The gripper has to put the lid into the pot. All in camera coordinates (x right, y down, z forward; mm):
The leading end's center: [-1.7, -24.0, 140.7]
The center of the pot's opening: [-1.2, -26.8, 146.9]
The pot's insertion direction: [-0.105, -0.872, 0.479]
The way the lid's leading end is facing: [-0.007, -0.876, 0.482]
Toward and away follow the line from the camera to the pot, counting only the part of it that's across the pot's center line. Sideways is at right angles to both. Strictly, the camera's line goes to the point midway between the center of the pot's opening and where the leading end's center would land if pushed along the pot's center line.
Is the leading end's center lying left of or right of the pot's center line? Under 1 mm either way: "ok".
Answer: ok

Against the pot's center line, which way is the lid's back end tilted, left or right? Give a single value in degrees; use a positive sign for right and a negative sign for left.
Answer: -6

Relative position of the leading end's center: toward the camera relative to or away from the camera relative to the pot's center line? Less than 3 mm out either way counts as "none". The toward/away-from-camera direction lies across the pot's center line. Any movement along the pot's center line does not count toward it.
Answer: Toward
